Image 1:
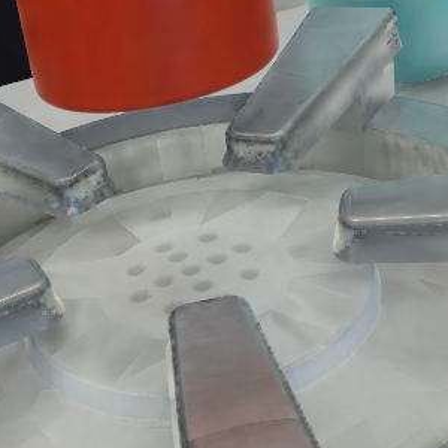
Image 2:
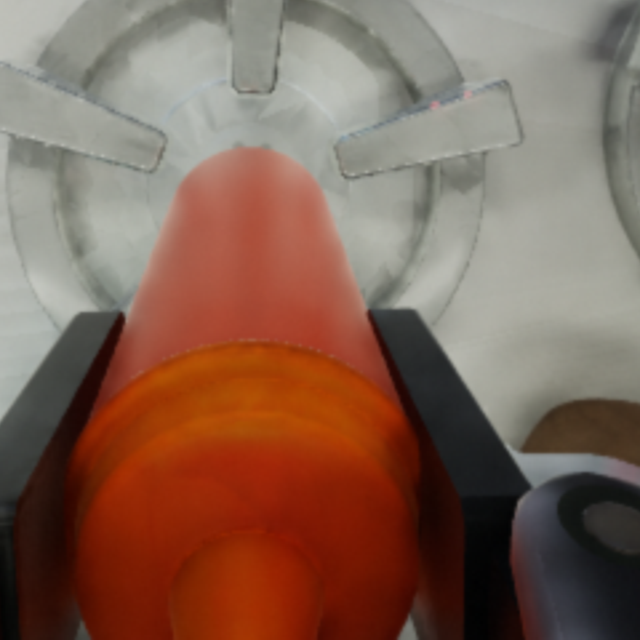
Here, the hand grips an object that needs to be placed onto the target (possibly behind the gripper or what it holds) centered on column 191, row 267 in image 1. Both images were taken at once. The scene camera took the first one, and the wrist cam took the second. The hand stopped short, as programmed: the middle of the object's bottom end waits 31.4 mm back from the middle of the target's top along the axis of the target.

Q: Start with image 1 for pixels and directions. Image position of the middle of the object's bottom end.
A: (156, 70)
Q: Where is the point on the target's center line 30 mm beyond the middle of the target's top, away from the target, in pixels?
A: (162, 93)
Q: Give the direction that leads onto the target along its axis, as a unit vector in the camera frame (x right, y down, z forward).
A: [0.21, 0.79, 0.58]
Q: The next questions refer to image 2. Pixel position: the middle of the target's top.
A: (248, 182)
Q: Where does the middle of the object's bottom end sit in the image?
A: (249, 224)
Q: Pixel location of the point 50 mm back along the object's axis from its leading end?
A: (248, 332)
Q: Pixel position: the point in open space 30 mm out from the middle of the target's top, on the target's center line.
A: (250, 200)
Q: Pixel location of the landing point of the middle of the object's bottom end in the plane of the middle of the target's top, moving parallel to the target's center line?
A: (248, 200)
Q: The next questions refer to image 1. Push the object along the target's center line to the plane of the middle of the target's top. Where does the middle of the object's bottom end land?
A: (187, 251)
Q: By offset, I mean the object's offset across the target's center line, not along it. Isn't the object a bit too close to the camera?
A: No
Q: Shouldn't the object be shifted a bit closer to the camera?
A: Yes
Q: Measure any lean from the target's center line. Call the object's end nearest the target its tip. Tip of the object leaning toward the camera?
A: Yes
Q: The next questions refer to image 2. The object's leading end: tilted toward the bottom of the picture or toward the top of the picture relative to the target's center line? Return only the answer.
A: up
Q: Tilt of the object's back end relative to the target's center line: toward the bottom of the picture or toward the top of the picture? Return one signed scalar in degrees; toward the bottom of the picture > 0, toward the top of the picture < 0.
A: 6
